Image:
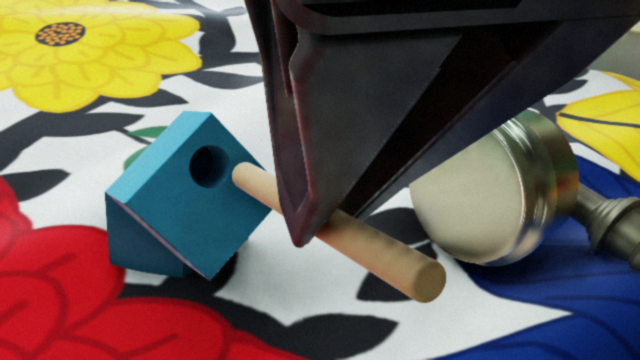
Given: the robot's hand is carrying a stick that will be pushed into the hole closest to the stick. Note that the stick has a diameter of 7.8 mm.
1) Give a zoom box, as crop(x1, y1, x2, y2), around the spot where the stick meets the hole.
crop(170, 90, 320, 240)
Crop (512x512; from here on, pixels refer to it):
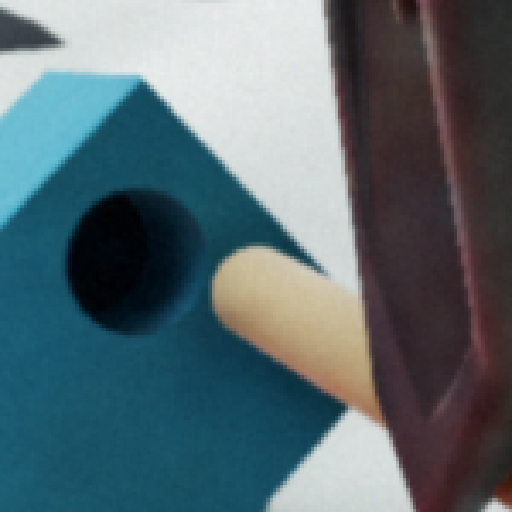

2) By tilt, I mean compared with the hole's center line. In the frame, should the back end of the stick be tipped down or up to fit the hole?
up

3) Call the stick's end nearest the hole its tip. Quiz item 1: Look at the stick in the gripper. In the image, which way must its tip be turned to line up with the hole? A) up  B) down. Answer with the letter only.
B

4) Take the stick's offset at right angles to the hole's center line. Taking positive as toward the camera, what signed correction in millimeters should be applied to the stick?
+9.8 mm

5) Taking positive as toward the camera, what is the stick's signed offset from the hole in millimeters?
-9.8 mm

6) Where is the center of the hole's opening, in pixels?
[137, 262]

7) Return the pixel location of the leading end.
[252, 289]

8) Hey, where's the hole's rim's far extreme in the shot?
[205, 279]

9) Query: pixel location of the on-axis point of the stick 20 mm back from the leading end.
[344, 343]

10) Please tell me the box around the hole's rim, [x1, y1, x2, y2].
[66, 188, 207, 335]

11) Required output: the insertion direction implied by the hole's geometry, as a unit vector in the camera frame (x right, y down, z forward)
[-0.49, -0.11, 0.87]

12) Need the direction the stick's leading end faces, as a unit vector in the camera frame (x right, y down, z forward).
[-0.46, -0.21, 0.86]

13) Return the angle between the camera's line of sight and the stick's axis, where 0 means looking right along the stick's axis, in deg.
24°

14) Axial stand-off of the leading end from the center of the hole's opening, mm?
1.9 mm

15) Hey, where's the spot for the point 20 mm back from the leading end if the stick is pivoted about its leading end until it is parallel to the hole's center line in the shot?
[352, 315]
